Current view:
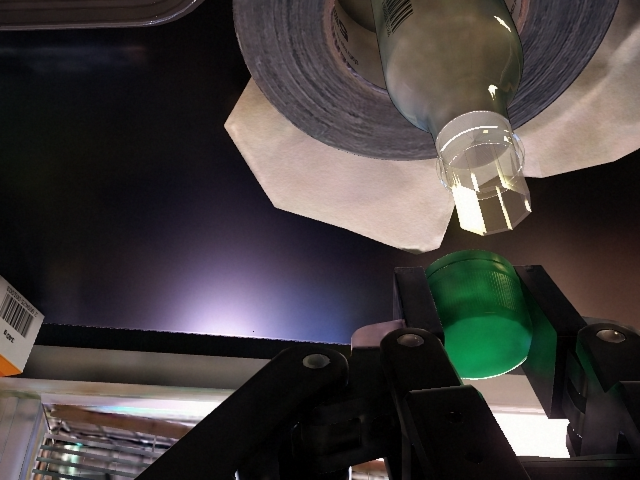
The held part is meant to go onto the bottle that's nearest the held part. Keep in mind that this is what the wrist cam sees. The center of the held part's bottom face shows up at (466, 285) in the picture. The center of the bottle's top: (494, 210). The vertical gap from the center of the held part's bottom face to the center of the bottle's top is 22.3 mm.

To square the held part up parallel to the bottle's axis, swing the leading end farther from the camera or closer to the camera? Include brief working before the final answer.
Leading end at (466, 285)
20 mm back along its center line: (480, 346)
If it were straight, that would be at (482, 353)
The difference has a component of 6.5 px closer to the camera
At about 2.16 px/mm, that's 6.5 / 2.16 = 3.0 mm
Its back end leans asin(3.0 / 20) = 9° that way, so its leading end points farther from the camera
So: closer
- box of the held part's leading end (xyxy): [417, 249, 516, 318]
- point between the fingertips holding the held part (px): (464, 299)
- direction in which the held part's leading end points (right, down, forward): [0.02, -0.65, 0.76]
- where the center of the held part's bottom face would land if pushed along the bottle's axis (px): (452, 222)
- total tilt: 9°
